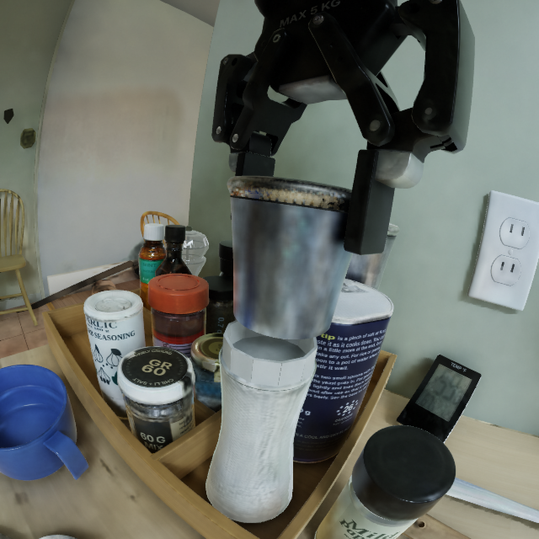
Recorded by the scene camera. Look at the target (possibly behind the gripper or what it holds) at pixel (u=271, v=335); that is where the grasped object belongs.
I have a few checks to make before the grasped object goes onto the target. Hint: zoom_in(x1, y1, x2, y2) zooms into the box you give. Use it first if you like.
zoom_in(110, 140, 410, 440)
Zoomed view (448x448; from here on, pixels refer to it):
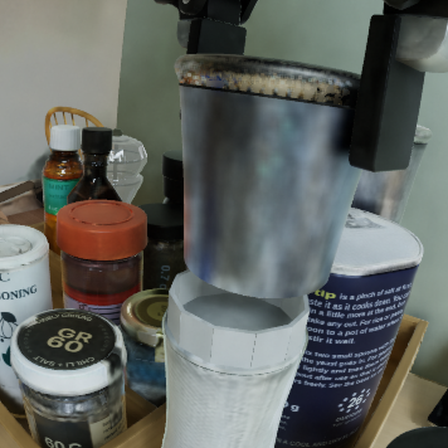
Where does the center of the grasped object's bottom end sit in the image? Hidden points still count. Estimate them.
(256, 262)
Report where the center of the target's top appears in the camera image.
(240, 292)
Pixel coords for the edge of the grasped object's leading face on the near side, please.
(253, 297)
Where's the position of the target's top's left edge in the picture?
(170, 281)
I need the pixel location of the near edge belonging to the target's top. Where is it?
(233, 332)
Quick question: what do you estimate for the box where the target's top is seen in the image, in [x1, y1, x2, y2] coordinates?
[170, 261, 309, 333]
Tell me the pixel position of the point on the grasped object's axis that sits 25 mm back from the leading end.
(267, 189)
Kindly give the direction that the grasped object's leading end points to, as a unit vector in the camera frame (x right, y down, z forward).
[-0.12, 0.96, 0.26]
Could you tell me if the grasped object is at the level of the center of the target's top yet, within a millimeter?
no
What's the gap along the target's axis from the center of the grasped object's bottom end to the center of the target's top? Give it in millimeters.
6 mm
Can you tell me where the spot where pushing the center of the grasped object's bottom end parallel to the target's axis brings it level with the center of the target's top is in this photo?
(254, 278)
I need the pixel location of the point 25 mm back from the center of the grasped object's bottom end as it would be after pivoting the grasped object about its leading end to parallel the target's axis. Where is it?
(267, 189)
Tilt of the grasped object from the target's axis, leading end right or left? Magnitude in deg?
0 deg
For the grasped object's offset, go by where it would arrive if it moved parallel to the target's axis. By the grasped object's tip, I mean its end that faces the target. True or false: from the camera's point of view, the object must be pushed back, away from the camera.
False
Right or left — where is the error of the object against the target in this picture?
Right
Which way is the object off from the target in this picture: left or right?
right
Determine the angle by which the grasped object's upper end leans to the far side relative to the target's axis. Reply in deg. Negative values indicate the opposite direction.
1
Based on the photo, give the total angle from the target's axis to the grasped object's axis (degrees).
1 deg
